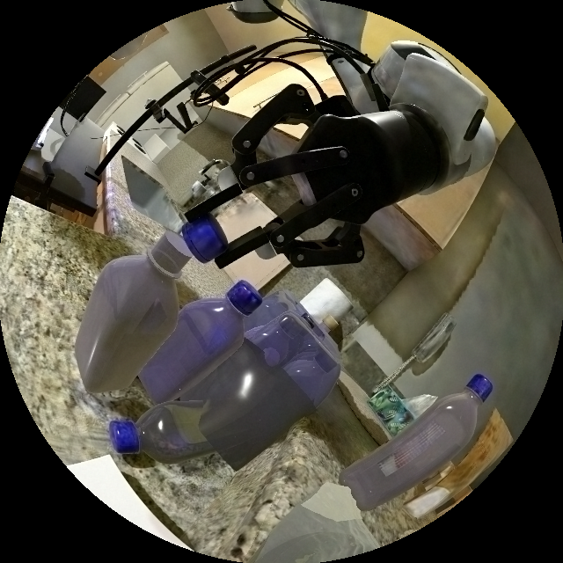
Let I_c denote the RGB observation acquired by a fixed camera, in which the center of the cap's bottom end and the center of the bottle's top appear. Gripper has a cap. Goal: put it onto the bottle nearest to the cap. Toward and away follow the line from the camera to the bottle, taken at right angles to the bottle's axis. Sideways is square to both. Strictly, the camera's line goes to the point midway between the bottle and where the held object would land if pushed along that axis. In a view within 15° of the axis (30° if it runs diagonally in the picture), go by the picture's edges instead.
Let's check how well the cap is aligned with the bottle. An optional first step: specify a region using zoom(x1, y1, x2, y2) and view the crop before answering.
zoom(160, 200, 270, 310)
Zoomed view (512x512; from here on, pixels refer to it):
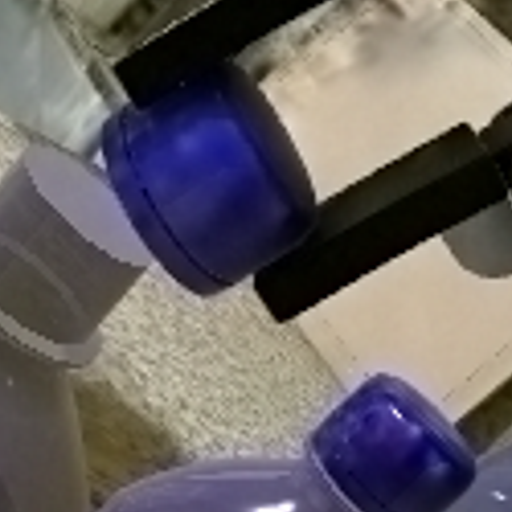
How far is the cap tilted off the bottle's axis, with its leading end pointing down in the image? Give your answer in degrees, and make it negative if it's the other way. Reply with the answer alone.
-14
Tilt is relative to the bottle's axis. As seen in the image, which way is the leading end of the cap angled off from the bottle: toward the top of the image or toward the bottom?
top
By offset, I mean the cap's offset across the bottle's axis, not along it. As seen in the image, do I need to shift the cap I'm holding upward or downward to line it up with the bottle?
upward
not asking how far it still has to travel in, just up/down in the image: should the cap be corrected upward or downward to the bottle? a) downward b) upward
b
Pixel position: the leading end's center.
(163, 205)
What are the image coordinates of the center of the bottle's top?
(90, 203)
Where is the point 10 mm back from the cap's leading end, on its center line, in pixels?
(219, 169)
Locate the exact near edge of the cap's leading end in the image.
(137, 235)
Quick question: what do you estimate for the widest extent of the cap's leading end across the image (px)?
210
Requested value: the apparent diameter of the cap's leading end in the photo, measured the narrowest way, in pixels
68
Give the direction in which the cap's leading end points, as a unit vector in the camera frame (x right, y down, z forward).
[-0.88, 0.46, 0.03]
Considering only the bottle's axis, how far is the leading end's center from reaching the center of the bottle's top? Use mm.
7.7 mm
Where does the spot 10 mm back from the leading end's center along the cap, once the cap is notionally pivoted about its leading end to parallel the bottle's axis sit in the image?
(209, 155)
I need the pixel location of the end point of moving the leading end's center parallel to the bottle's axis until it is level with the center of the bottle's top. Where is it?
(129, 243)
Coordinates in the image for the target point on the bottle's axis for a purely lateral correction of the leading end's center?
(124, 165)
